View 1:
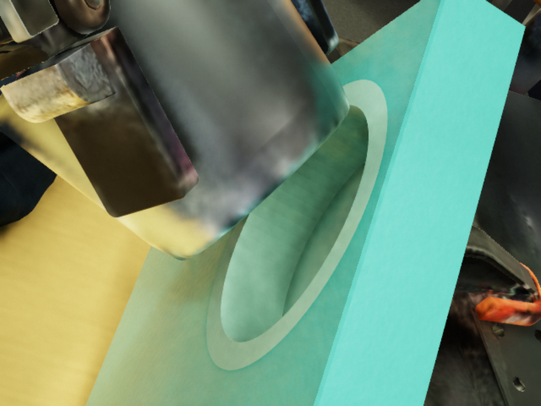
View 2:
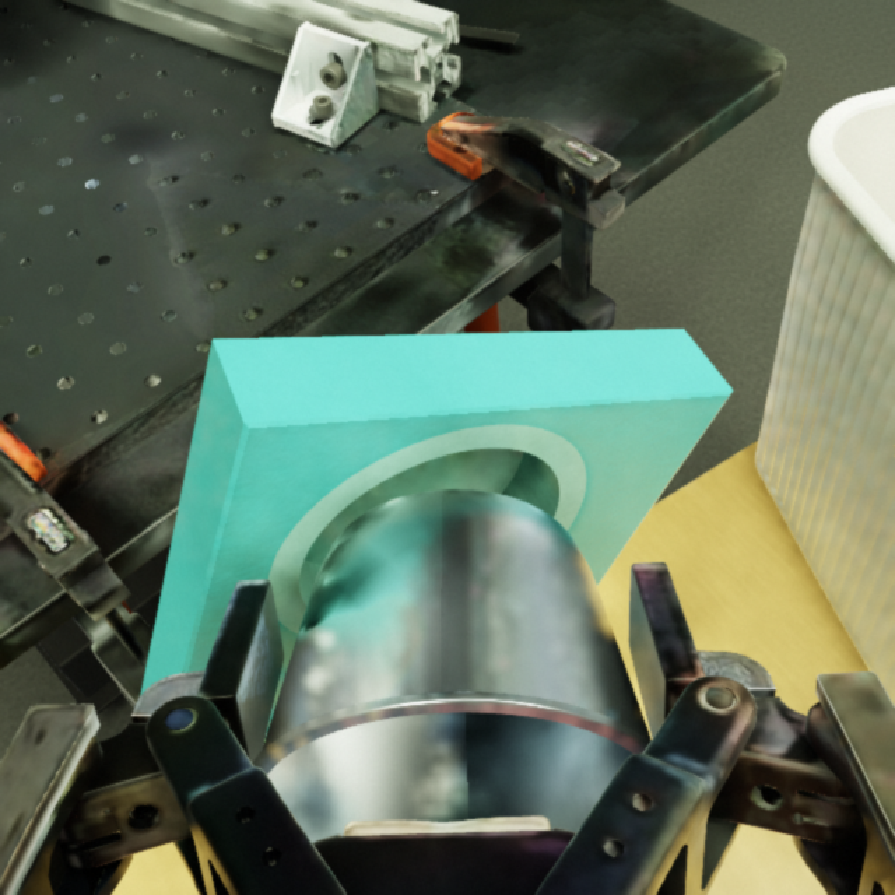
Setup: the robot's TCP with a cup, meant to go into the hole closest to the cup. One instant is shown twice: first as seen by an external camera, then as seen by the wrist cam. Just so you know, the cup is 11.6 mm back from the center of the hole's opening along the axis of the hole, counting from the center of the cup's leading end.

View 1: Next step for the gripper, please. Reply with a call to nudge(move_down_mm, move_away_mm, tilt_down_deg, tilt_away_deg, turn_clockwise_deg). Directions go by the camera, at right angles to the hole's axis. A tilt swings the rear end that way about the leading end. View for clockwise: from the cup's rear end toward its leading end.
nudge(5.1, 5.2, 19, -13, 0)
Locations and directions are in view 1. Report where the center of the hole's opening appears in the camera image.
[290, 221]
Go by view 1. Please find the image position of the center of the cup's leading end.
[267, 185]
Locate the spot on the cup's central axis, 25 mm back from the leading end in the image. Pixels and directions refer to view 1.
[198, 110]
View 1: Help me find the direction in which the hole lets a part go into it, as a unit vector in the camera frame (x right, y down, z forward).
[0.84, 0.45, 0.31]
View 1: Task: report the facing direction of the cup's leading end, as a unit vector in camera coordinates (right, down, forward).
[0.67, 0.73, 0.09]
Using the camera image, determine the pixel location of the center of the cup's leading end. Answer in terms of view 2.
[453, 566]
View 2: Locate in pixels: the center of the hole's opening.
[434, 544]
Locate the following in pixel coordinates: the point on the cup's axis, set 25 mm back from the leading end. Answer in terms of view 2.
[455, 663]
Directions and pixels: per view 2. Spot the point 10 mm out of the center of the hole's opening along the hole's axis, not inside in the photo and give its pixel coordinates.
[450, 578]
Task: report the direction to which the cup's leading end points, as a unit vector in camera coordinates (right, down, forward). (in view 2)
[-0.01, -0.73, 0.69]
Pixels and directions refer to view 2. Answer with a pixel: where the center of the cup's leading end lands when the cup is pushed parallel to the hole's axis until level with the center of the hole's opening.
[434, 527]
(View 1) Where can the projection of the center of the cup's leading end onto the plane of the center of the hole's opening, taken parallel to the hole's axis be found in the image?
[305, 206]
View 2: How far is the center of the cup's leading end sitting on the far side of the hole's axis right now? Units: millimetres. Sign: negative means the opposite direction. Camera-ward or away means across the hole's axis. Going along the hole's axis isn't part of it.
-7.1
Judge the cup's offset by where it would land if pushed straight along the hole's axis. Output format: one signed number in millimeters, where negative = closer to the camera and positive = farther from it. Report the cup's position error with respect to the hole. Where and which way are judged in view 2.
-7.1
